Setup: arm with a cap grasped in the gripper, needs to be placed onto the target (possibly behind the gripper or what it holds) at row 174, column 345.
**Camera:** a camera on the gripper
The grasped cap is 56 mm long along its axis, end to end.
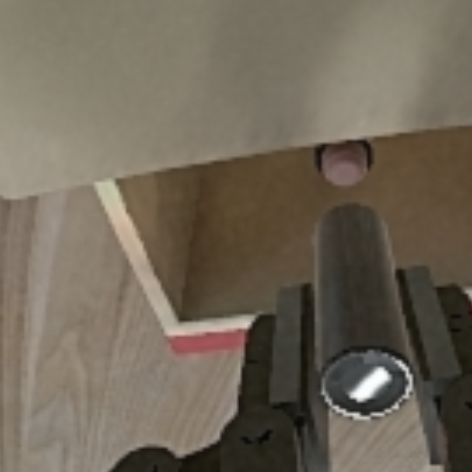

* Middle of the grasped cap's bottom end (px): (350, 236)
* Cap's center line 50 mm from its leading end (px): (364, 364)
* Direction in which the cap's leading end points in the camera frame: [-0.07, -0.54, 0.84]
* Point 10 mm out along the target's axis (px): (347, 199)
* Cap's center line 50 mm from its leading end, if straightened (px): (364, 403)
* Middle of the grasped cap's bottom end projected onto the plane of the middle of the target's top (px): (348, 204)
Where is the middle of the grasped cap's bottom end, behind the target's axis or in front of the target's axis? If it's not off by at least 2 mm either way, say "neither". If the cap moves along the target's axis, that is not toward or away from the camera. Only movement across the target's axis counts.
Behind
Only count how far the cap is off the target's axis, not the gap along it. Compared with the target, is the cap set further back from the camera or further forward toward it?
Further back
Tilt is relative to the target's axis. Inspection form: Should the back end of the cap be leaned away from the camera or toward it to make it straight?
The back end should be leaned 14° away from the camera.
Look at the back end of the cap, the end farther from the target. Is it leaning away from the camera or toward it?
Toward it
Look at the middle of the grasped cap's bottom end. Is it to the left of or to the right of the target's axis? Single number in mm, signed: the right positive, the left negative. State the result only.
0
